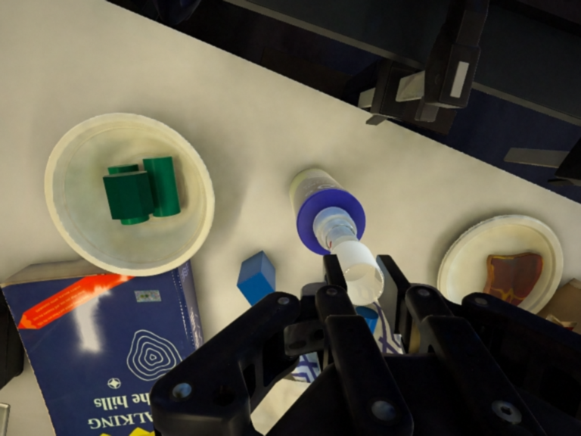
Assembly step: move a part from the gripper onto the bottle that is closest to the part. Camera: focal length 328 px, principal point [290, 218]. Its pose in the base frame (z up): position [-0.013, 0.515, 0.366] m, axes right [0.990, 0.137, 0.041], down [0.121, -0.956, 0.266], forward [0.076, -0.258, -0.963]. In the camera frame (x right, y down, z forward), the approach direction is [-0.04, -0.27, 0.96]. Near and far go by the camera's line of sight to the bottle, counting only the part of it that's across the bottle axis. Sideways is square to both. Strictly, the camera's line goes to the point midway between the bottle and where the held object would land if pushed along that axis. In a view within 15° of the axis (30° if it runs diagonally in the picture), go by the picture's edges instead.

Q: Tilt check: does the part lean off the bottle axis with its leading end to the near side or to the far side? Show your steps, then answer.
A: If it were straight, the part would be seen about 26° from end-on
It's seen about 22° from end-on
Its tail end leans 26 - 22 = 4° to the near side, so its leading end points to the far side
Final answer: Far side
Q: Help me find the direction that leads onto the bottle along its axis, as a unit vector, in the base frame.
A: [0.00, 0.00, -1.00]
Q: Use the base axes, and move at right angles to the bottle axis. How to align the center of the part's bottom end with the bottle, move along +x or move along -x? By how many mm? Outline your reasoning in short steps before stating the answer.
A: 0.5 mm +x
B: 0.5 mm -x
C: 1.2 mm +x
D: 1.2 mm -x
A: Move right ≈ 1.6 mm, along [0.79, 0.61, 0.00]
Move to the far side ≈ -4.1 mm, along [0.61, -0.79, 0.00]
x: 1.6 × 0.79 + -4.1 × 0.61 = -1.2 mm
Final answer: D
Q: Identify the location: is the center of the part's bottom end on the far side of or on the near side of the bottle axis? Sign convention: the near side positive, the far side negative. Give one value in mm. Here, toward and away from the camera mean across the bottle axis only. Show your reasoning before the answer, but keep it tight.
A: Leading end at [350, 261], bottle at [346, 249]
Gap along the axis ≈ 8.6 mm
Pushed straight on, it lands at [347, 256]
Its miss has a component of 6.6 px to the far side
Scale that way ≈ 1.59 px/mm
Offset = 6.6 / 1.59 = 4.2 mm
Final answer: -4.2
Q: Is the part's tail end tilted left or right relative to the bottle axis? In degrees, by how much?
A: Left, 1°
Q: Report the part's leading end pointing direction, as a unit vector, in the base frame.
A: [0.06, -0.06, -1.00]
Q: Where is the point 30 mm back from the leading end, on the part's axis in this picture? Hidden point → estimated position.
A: [361, 283]
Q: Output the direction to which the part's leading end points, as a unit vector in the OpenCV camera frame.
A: [0.01, -0.20, 0.98]
